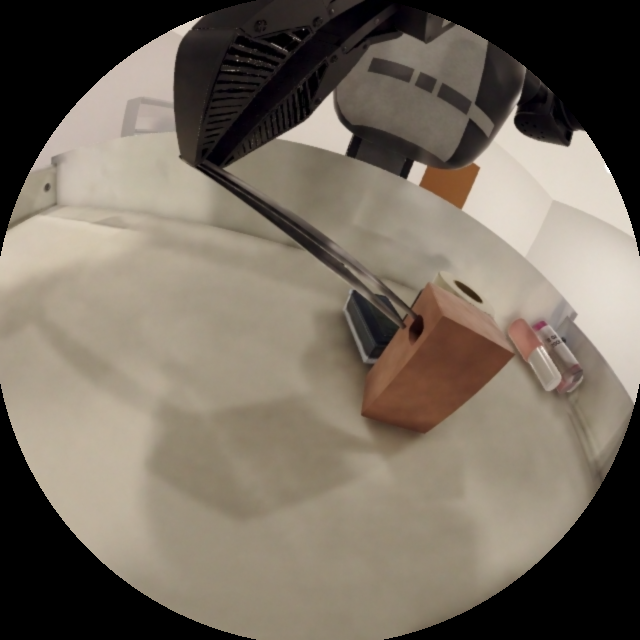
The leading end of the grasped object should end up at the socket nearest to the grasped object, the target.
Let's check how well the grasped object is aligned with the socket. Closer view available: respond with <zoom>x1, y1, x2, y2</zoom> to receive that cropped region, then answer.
<zoom>320, 230, 470, 380</zoom>
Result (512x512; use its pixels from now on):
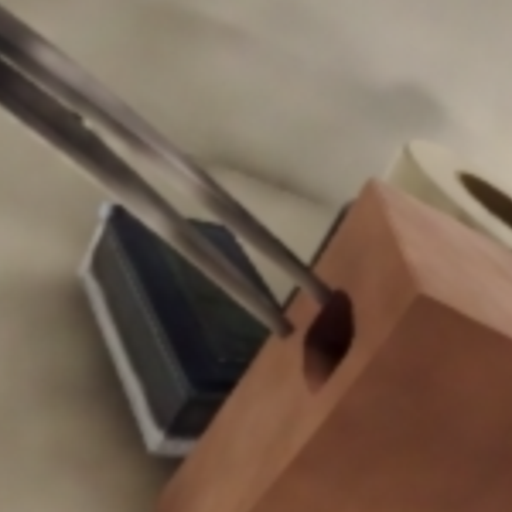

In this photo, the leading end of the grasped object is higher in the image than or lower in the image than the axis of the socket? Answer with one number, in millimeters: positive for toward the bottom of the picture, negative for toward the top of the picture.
-1

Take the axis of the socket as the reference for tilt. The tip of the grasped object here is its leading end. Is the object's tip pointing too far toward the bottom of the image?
Yes

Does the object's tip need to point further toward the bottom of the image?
No

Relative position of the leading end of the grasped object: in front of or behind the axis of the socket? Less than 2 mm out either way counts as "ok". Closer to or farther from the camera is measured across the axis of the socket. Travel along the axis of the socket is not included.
ok

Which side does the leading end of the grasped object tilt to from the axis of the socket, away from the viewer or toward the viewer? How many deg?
1.8° away
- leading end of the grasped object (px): [308, 317]
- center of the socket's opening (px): [327, 339]
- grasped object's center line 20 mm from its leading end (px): [167, 190]
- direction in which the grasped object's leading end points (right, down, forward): [0.78, 0.63, 0.06]
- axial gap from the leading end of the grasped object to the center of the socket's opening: 2 mm
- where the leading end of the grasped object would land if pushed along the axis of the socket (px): [328, 326]
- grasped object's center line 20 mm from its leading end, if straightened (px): [135, 242]
